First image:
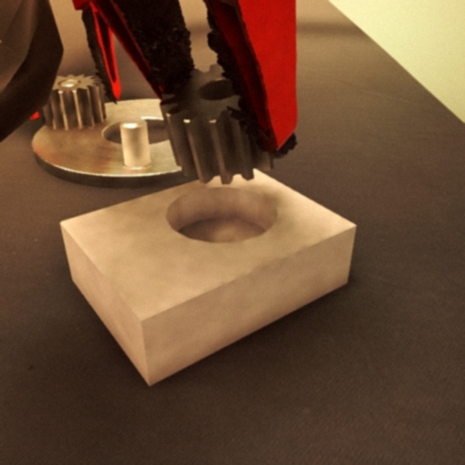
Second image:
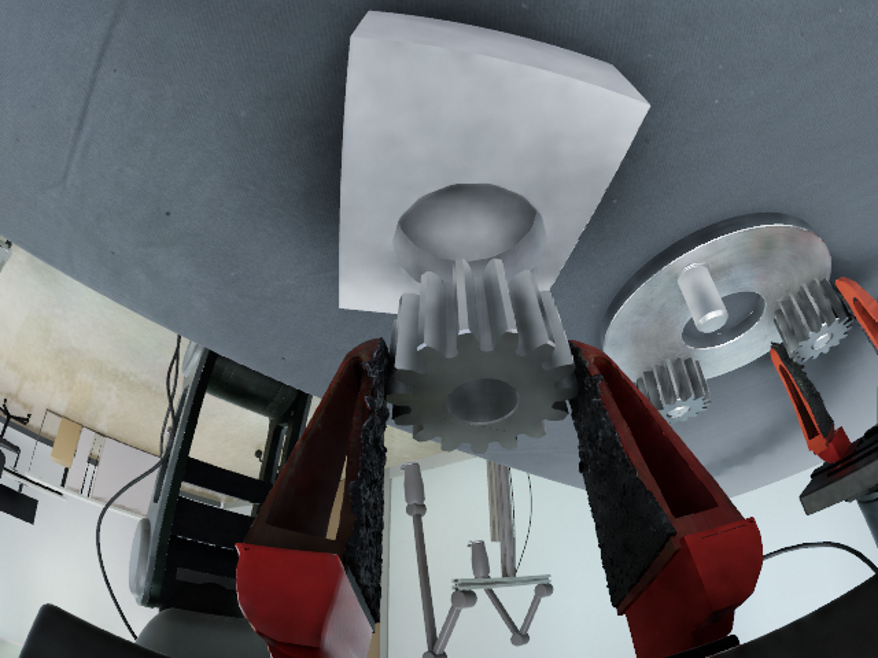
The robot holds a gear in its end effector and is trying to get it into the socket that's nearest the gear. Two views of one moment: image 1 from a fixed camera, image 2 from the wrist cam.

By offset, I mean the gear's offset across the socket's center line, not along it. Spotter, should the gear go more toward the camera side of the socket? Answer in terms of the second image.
Yes
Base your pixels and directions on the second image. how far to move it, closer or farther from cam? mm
closer, 6.0 mm
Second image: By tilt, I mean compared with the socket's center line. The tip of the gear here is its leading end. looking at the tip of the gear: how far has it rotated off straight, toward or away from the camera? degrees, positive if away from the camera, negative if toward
+13.9°
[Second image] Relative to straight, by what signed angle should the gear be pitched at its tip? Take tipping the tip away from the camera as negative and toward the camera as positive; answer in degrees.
+13.9°
